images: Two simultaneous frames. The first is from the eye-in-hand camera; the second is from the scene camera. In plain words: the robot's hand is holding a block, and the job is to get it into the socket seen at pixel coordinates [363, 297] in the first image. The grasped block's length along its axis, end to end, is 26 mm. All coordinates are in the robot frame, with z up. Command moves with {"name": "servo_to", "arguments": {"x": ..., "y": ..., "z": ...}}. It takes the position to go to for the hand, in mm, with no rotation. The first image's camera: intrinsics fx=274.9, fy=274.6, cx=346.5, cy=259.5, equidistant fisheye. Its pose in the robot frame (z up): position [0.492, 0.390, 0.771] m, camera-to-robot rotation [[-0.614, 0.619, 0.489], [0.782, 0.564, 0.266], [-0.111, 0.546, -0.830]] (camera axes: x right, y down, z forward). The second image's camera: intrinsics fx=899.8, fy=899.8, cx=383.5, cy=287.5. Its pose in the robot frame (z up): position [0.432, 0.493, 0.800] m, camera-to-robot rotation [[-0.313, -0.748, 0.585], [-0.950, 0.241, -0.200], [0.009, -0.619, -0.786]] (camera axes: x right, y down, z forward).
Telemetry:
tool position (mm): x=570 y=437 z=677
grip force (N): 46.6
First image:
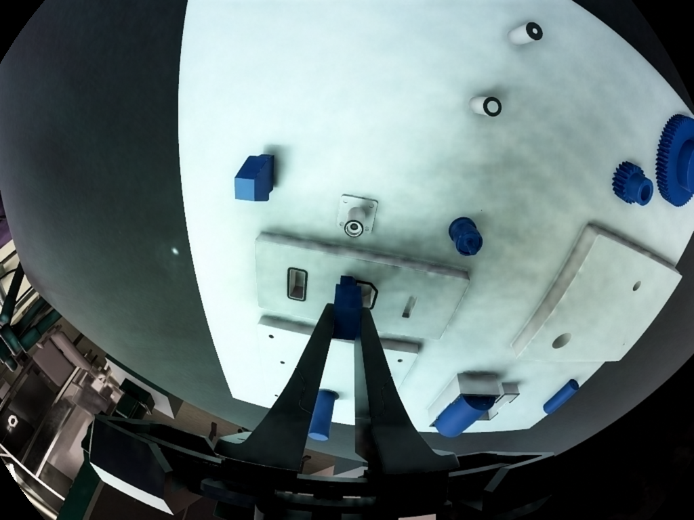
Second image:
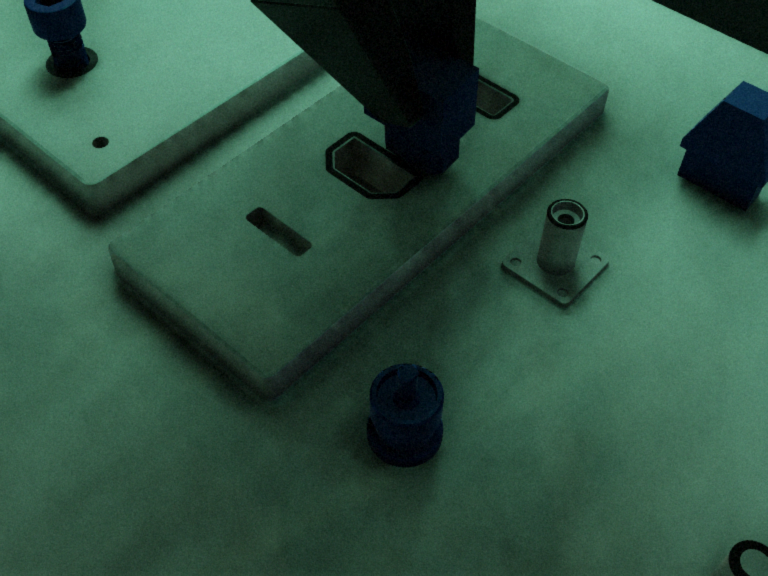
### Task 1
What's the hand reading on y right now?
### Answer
437
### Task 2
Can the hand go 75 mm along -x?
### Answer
{"name": "servo_to", "arguments": {"x": 495, "y": 437, "z": 677}}
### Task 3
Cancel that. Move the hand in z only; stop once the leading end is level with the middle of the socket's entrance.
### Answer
{"name": "servo_to", "arguments": {"x": 570, "y": 437, "z": 674}}
